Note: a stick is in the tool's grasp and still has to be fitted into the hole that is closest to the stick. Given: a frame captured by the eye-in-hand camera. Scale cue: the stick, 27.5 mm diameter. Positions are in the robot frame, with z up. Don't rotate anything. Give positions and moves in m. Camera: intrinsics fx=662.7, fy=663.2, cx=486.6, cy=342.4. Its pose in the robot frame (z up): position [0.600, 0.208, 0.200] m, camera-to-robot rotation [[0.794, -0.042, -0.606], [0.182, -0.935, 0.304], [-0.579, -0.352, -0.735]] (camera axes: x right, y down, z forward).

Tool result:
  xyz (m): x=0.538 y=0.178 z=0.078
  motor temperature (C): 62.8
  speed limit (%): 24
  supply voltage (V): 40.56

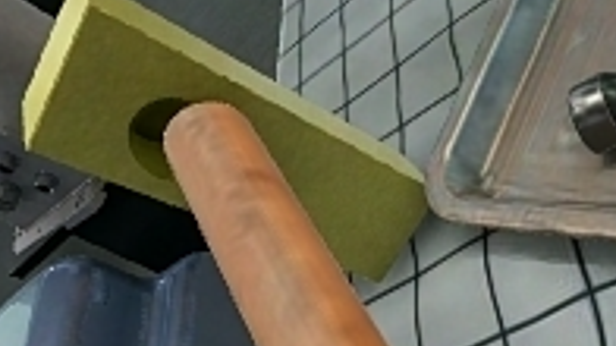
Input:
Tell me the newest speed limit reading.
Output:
24%

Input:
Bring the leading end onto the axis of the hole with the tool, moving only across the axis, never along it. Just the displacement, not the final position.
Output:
x=-0.007 y=-0.008 z=0.001
